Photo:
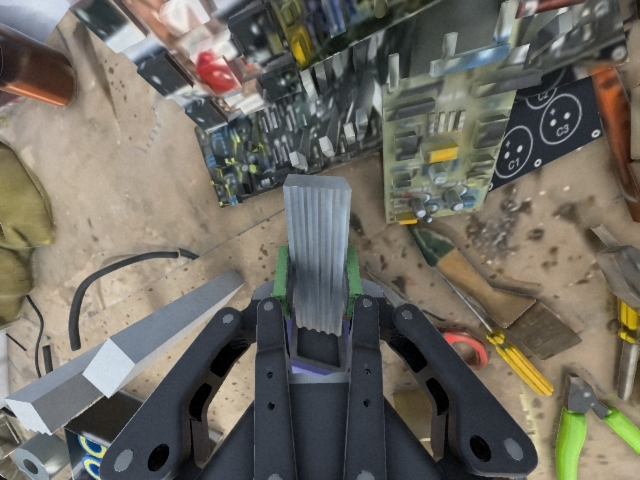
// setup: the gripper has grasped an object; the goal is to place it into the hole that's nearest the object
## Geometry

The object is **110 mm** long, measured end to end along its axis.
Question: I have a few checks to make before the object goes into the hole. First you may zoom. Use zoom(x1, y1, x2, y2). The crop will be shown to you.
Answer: zoom(160, 100, 480, 420)
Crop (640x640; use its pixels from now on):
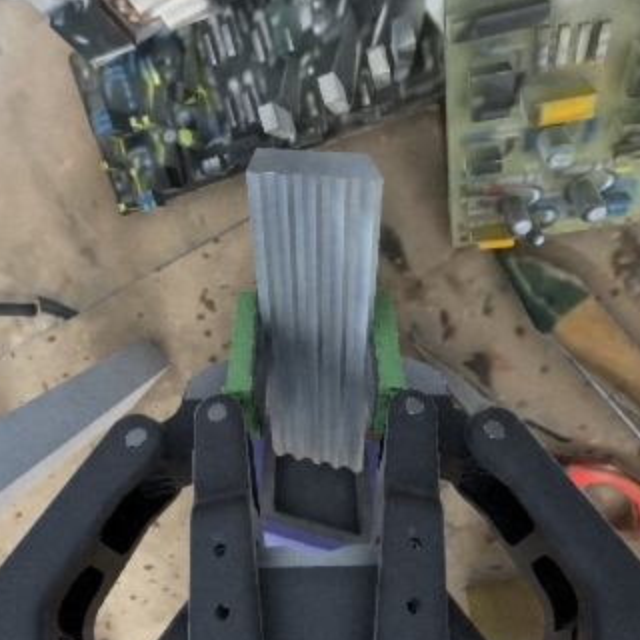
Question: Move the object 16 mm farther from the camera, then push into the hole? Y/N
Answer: No. That move goes the wrong way. Tilt the object's back end 15° closer to the camera, pivoting on its leading end. Shift the object 16 mm closer to the camera. Then slide it straight in.
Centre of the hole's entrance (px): (314, 480)
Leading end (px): (315, 432)
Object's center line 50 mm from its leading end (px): (313, 335)
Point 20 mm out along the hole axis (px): (315, 461)
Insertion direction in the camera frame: [-0.02, 0.71, 0.71]
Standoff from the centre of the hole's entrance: 8 mm
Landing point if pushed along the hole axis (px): (315, 441)
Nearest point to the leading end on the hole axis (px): (315, 473)
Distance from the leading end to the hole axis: 16 mm
